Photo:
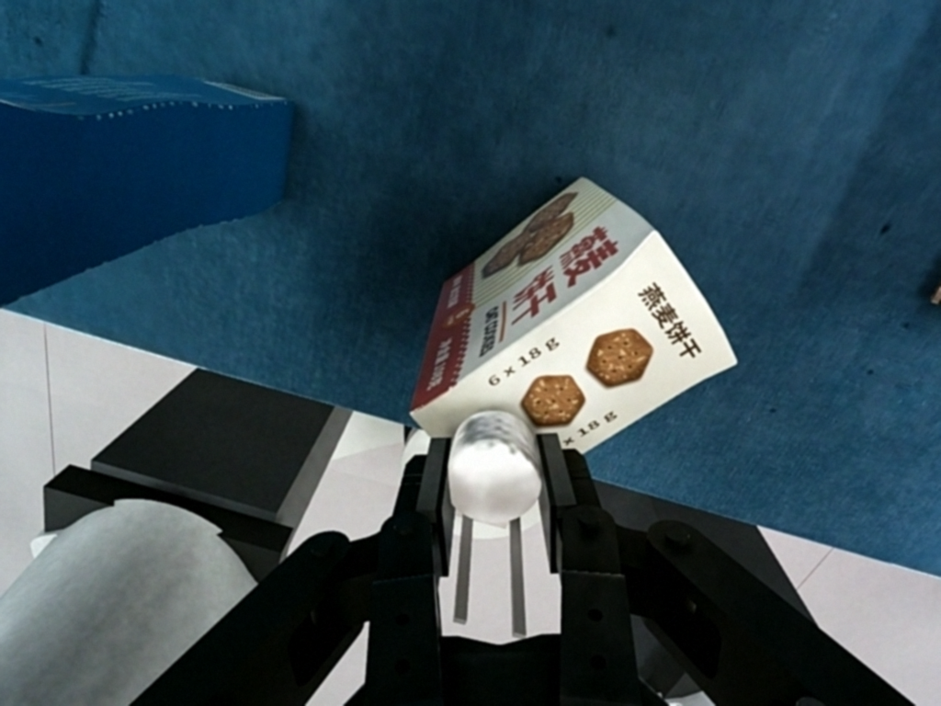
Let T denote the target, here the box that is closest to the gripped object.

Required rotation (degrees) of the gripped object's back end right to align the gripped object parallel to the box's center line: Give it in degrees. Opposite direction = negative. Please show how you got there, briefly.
Leading end at [493, 443]
20 mm back along its center line: [492, 484]
If it were straight, that would be at [493, 484]
The difference has a component of 1.1 px left
At about 3.49 px/mm, that's 1.1 / 3.49 = 0.3 mm
Its back end leans asin(0.3 / 20) = 1° that way, so its leading end points right
Final answer: 1
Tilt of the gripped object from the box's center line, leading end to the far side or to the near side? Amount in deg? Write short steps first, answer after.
If it were straight, the gripped object would be seen about 35° from end-on
It's seen about 35° from end-on
Its back end leans 35 - 35 = 0°
Final answer: 0°
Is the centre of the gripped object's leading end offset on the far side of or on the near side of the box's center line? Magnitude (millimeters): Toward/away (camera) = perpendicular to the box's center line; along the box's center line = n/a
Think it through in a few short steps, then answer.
Leading end at [493, 443], box at [535, 414]
Gap along the axis ≈ 6.8 mm
Pushed straight on, it lands at [493, 431]
Its miss has a component of 15.8 px to the far side
Scale that way ≈ 2.57 px/mm
Offset = 15.8 / 2.57 = 6.1 mm
Final answer: far side, 6.1 mm
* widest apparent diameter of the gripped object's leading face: 79 px
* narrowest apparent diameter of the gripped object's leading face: 65 px
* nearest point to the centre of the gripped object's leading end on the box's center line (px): [537, 425]
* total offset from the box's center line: 15.3 mm
